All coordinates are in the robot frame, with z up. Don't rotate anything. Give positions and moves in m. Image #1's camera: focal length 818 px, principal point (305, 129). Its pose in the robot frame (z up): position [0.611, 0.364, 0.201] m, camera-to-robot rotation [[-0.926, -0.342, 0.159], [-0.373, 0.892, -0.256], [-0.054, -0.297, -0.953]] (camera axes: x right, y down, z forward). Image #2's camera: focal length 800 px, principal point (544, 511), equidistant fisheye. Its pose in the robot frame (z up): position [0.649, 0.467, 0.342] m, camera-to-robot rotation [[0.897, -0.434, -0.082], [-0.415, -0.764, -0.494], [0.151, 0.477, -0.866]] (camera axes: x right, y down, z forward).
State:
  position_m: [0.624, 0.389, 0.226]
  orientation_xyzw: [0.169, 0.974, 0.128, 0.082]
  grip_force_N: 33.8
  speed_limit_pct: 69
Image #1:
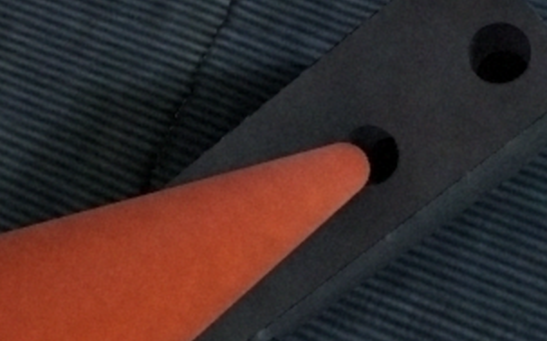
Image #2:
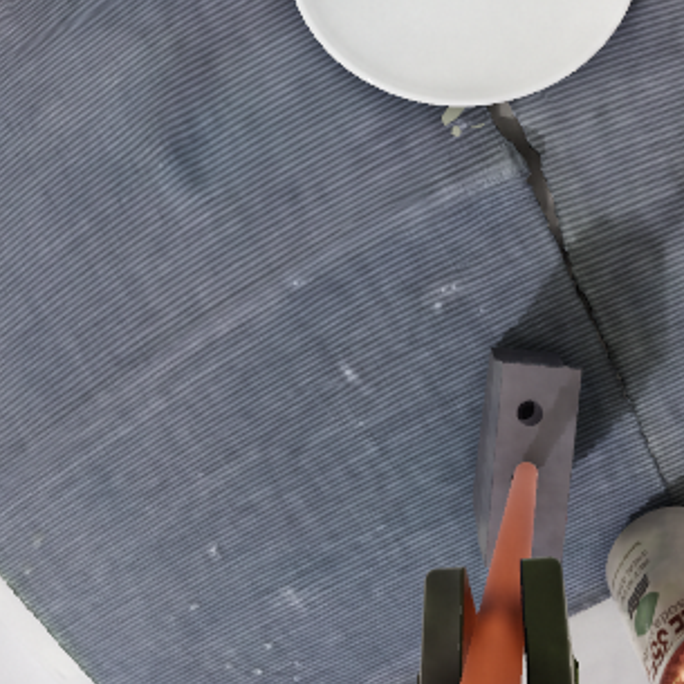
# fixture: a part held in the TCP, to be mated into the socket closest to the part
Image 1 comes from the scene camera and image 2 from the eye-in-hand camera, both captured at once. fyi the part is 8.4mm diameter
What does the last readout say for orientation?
[0.169, 0.974, 0.128, 0.082]
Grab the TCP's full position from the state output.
[0.624, 0.389, 0.226]
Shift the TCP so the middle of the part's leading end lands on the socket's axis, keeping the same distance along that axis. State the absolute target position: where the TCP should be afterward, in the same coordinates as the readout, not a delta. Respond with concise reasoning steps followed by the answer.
Now at [0.624, 0.389, 0.226]
Move by [-0.002, -0.003, 0.001]
x: 0.624 - 0.002 = 0.622
y: 0.389 - 0.003 = 0.386
z: 0.226 + 0.001 = 0.227
So: [0.622, 0.386, 0.227]
